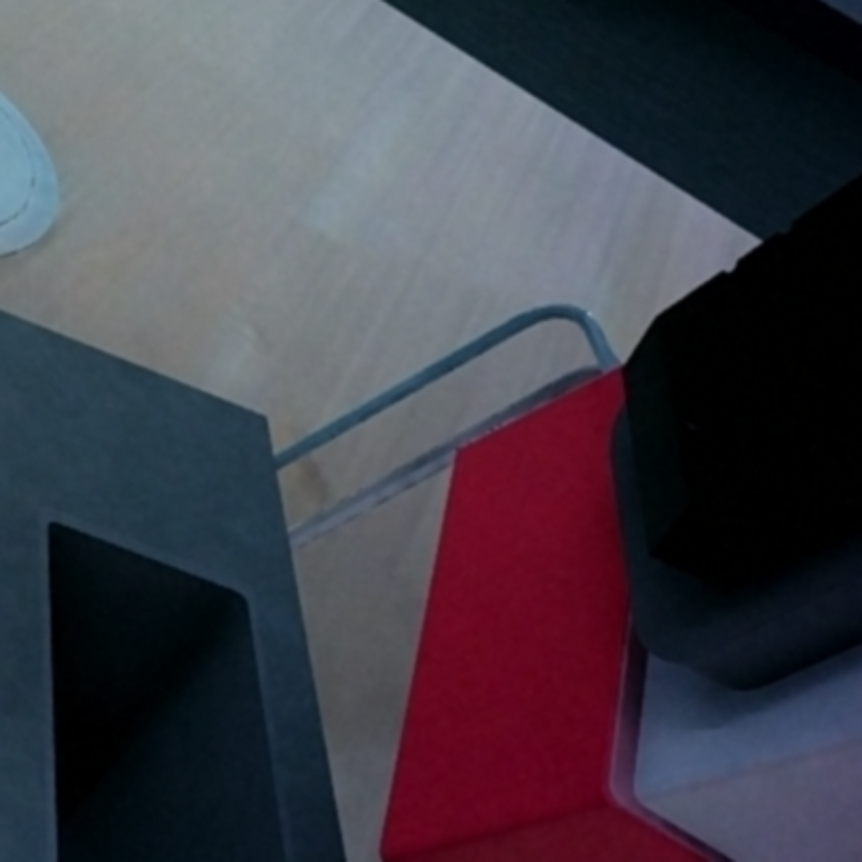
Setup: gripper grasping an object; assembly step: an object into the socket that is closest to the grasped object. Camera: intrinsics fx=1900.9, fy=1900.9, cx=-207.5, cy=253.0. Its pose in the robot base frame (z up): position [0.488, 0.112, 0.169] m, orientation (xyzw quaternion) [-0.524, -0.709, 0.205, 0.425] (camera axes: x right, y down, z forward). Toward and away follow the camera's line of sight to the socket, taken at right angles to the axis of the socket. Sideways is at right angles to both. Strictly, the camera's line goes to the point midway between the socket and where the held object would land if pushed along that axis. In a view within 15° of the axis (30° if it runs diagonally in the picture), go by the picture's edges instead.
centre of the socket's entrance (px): [163, 724]
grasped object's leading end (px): [513, 695]
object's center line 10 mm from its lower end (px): [611, 661]
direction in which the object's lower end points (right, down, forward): [-0.40, 0.43, 0.81]
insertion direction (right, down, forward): [-0.39, 0.74, 0.56]
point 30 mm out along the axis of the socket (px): [372, 471]
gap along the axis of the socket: 16 mm
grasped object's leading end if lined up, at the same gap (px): [267, 598]
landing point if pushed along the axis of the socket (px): [397, 813]
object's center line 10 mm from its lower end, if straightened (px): [594, 613]
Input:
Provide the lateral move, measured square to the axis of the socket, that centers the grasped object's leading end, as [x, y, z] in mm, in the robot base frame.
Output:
[-0.2, -21.5, 0.0]
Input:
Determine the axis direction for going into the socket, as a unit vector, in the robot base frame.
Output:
[0.00, 0.00, -1.00]
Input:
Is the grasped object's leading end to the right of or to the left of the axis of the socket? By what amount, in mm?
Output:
right, 18 mm
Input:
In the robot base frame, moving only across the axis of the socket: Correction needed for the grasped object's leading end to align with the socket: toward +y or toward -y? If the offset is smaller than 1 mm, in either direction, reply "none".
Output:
-y
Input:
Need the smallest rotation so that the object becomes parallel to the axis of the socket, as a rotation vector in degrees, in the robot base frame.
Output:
[5, -22, 0]
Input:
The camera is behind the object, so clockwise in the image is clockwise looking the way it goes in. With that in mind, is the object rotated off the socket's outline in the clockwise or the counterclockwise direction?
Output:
It's rotated off in the clockwise direction.
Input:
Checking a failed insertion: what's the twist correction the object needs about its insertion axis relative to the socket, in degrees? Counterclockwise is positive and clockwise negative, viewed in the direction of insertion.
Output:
7.3°
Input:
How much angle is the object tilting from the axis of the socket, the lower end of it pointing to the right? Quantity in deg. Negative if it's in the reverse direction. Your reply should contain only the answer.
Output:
-16.7
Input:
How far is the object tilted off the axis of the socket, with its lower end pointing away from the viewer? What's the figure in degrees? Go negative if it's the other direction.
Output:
15.7
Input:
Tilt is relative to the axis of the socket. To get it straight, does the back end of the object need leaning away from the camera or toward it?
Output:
Away from the camera
